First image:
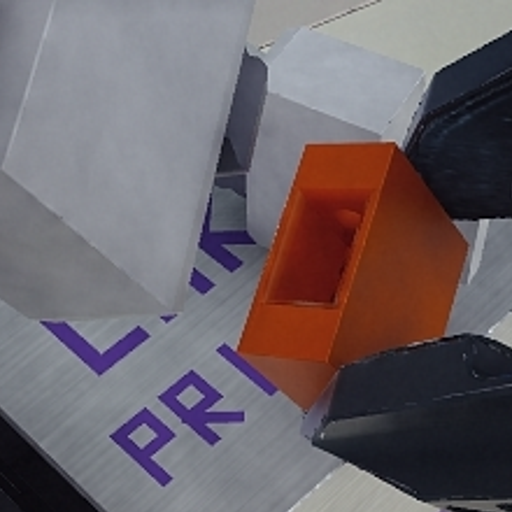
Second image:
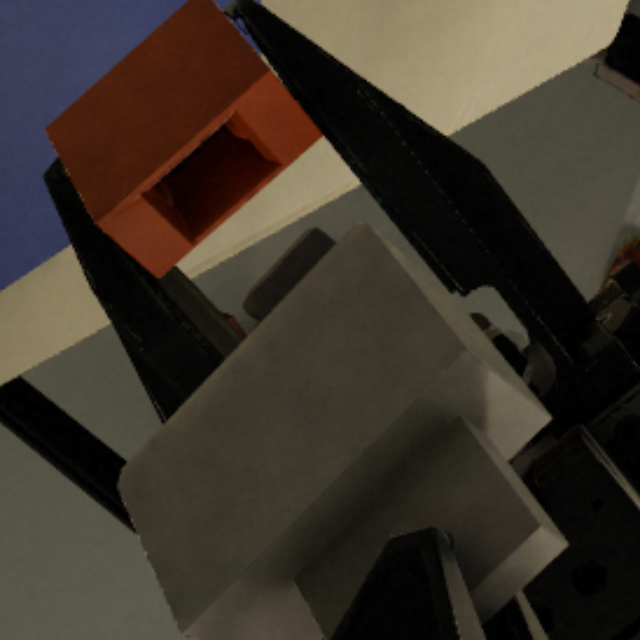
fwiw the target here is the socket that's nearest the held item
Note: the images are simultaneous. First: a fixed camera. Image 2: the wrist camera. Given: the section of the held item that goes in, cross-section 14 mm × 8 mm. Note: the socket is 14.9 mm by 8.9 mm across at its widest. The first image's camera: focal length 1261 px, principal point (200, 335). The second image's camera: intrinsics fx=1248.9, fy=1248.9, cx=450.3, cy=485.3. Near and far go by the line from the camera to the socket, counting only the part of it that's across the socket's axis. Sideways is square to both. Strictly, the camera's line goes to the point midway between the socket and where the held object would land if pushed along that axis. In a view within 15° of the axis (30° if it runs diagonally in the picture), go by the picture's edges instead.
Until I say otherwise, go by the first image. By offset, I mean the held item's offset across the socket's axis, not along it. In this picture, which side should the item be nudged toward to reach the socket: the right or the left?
It should be nudged toward the left.
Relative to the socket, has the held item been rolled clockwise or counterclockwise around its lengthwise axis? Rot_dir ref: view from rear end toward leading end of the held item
Counterclockwise
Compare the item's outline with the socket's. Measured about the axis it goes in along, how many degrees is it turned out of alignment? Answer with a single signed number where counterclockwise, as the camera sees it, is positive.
+7 degrees
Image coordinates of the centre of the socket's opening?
(317, 246)
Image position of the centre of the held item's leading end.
(240, 135)
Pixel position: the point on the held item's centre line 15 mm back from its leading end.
(170, 59)
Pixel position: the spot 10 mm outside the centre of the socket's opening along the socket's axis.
(280, 208)
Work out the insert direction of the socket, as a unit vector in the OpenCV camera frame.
[0.52, 0.42, 0.74]
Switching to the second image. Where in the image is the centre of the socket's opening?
(212, 178)
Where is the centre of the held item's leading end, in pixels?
(290, 269)
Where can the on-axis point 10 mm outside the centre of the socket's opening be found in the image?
(236, 213)
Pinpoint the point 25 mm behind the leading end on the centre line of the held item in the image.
(368, 382)
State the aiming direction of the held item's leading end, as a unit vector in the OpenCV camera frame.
[-0.44, -0.64, 0.63]
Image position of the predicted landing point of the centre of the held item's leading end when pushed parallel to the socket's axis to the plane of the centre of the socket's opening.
(229, 178)
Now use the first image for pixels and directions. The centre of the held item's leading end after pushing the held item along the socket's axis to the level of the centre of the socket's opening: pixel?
(332, 235)
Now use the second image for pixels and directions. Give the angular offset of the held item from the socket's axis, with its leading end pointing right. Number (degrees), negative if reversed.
0
